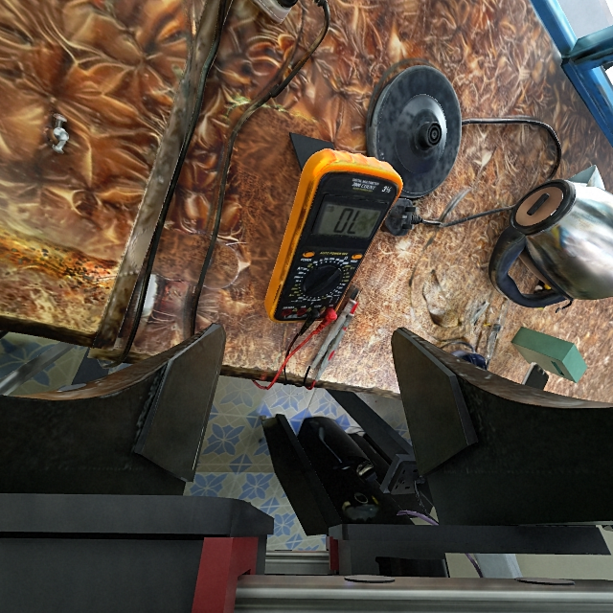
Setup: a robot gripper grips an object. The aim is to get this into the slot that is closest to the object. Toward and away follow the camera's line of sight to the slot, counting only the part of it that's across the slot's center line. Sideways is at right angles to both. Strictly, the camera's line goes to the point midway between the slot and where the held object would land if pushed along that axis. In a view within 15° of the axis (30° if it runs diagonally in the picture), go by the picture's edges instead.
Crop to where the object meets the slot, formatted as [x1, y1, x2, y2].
[500, 320, 600, 420]
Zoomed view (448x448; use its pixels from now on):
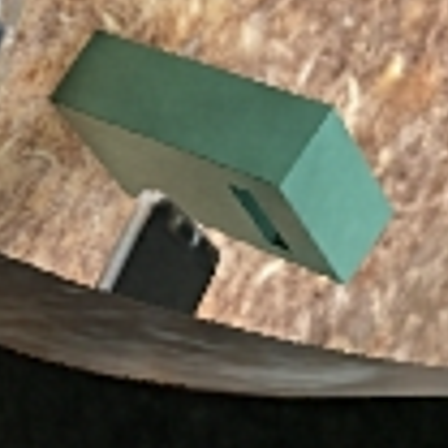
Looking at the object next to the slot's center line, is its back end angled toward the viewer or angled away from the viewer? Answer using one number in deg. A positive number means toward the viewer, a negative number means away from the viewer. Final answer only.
3
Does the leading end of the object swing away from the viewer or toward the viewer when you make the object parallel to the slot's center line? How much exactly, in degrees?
3 degrees toward
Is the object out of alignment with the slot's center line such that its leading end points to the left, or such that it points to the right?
Left
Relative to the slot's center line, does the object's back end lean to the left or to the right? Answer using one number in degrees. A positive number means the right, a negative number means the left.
6
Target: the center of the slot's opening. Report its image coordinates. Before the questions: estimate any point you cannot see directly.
(260, 219)
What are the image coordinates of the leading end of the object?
(185, 219)
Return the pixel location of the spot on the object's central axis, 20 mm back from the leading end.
(166, 257)
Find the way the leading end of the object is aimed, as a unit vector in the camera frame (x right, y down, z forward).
[0.52, -0.85, 0.11]
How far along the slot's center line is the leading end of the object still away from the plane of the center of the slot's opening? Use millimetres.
18.7 mm
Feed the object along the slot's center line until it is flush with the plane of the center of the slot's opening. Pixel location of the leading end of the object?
(208, 185)
